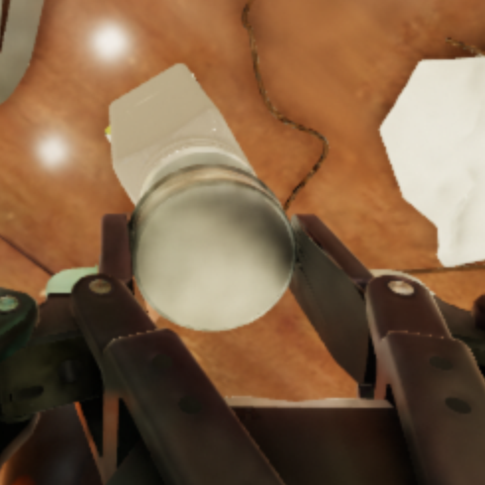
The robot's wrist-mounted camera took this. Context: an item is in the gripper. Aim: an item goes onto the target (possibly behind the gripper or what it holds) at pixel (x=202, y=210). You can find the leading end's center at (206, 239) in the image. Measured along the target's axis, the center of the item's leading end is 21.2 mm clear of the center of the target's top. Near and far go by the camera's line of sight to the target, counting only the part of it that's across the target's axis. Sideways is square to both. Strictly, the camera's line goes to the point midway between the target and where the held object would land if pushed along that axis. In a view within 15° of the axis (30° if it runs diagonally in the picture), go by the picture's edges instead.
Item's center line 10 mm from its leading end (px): (213, 256)
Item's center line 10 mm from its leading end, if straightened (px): (213, 258)

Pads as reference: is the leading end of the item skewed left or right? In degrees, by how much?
Right, 0.2°

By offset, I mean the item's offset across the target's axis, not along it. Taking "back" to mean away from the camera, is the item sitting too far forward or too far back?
too far forward
